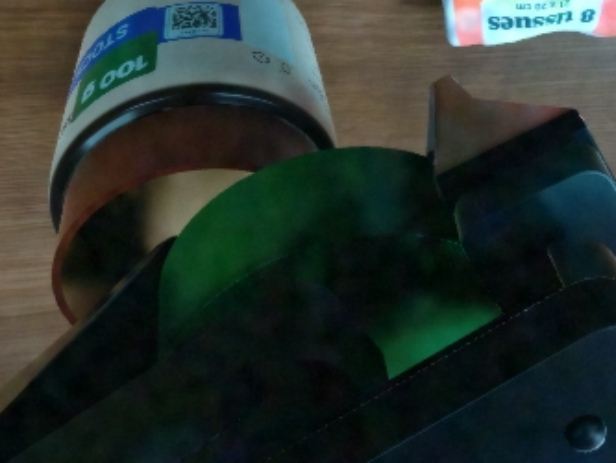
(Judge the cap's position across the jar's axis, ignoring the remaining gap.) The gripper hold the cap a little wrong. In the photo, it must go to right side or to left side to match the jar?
Left side
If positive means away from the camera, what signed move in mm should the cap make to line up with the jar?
+6 mm
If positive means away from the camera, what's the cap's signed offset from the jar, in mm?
-6 mm
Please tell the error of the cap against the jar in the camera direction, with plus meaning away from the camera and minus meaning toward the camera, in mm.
-6 mm
